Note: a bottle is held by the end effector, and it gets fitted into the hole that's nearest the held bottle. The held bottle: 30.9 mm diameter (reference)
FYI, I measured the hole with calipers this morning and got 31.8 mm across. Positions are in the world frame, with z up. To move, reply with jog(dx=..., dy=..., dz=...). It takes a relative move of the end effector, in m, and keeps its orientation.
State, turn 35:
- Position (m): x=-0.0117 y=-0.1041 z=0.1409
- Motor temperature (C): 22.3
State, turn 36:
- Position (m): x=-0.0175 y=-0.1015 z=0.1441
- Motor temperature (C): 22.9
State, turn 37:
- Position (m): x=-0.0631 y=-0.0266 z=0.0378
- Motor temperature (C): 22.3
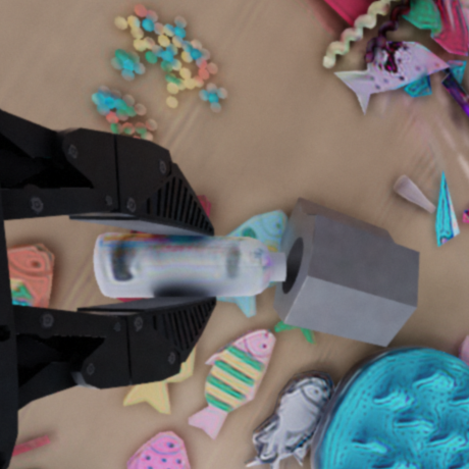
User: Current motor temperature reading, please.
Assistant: 22.3 C
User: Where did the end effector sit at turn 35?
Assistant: x=-0.0117 y=-0.1041 z=0.1409
